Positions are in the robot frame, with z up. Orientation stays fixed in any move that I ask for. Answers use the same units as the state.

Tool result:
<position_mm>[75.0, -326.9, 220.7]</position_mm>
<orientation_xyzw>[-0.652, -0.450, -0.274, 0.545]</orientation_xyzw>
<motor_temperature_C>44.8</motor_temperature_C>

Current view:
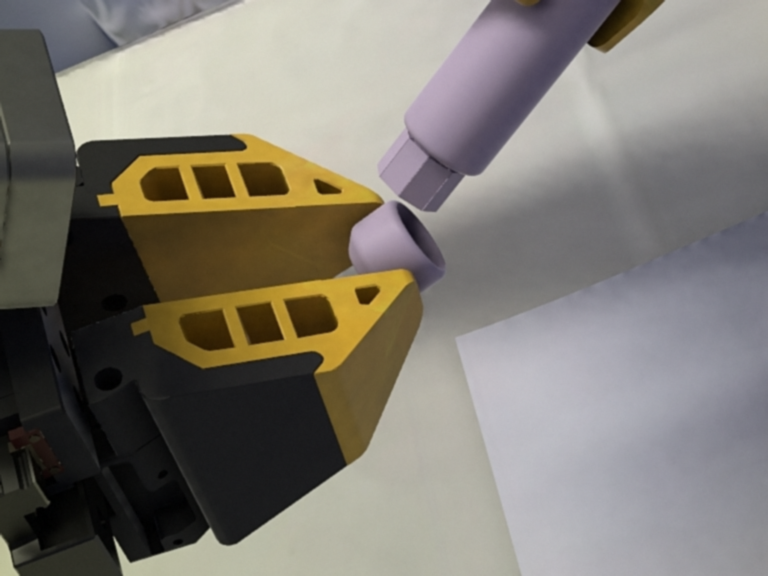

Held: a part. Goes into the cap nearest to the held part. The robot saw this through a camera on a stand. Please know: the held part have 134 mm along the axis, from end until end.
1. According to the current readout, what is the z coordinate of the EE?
220.7 mm
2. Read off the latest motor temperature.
44.8 C
